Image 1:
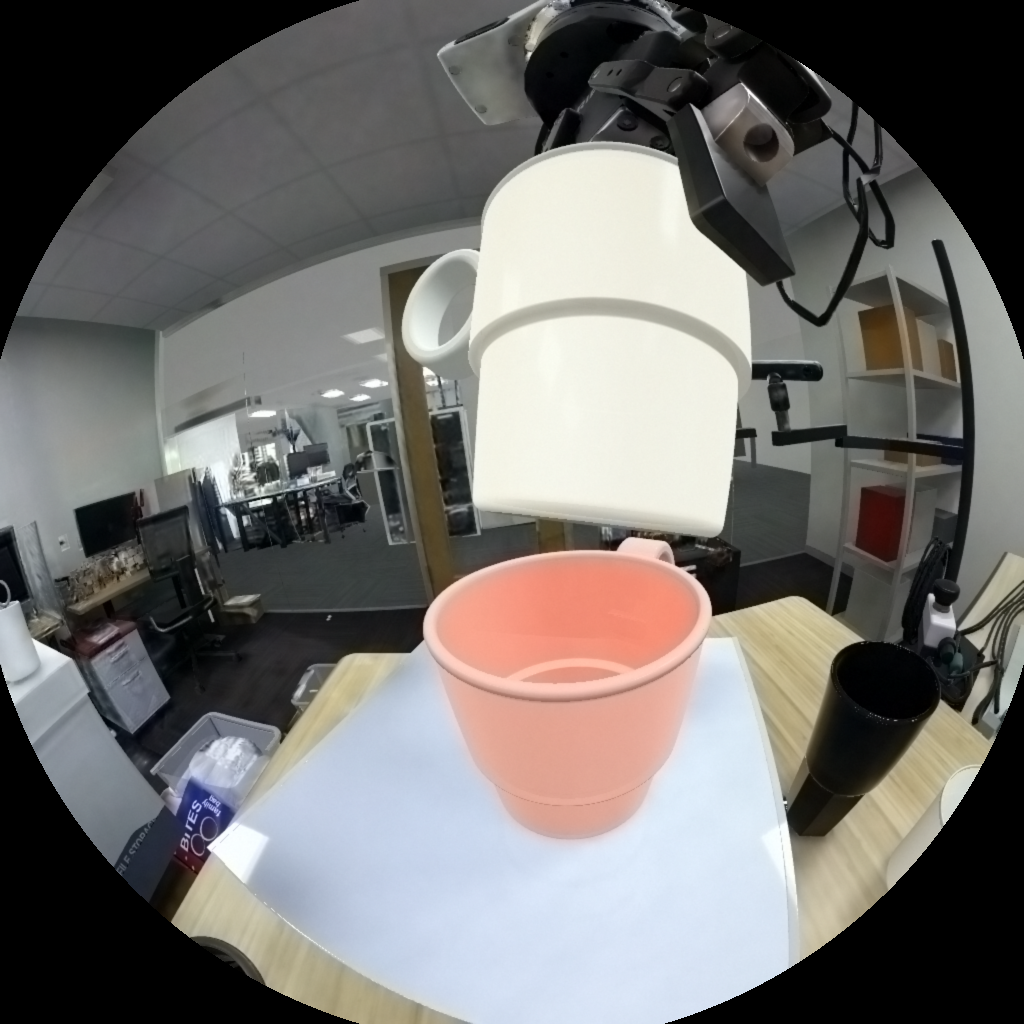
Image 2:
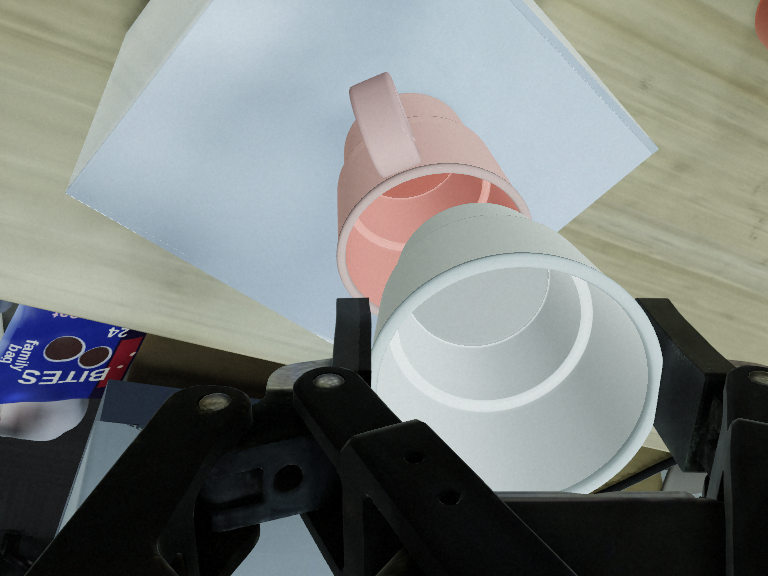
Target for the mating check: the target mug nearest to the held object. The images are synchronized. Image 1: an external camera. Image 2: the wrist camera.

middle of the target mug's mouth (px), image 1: [565, 597]
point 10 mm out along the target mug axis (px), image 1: [562, 554]
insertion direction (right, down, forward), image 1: [0.11, 0.97, 0.22]
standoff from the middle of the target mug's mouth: 17 mm
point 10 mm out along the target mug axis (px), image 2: [442, 273]
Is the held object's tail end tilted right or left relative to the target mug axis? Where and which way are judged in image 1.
right
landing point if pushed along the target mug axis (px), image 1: [599, 606]
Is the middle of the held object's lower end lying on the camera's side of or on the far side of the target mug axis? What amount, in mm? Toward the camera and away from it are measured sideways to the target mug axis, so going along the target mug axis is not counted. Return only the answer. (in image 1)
camera's side, 5 mm
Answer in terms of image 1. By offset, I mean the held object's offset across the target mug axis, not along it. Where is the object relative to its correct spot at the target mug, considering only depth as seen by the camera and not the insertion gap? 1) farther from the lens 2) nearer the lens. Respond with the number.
2
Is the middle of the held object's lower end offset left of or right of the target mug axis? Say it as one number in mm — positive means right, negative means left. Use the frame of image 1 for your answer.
7
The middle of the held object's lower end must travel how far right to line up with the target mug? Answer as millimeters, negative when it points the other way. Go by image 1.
-7
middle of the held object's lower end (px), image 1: [596, 524]
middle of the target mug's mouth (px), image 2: [436, 253]
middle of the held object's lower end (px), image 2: [475, 278]
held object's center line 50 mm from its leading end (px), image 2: [501, 359]
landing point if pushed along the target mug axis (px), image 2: [462, 243]
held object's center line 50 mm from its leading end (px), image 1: [612, 296]
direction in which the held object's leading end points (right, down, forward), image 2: [0.00, -0.38, 0.92]
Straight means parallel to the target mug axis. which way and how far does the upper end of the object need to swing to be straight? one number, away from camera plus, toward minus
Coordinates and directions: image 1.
-16°
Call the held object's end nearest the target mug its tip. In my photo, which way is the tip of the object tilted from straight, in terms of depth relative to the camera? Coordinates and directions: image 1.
Toward the camera
